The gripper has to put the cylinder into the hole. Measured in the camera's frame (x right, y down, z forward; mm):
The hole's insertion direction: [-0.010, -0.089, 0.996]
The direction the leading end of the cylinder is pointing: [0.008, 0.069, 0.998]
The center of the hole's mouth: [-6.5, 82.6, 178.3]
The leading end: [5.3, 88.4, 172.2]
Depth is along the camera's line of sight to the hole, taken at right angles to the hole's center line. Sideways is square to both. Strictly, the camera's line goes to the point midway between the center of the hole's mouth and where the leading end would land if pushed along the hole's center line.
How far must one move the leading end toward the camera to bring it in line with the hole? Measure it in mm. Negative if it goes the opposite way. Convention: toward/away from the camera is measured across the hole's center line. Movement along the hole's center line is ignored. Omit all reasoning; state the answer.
5.4

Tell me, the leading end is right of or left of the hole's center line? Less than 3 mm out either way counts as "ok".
Right

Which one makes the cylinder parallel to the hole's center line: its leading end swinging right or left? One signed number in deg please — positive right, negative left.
-0.9

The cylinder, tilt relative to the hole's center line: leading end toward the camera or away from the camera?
Away
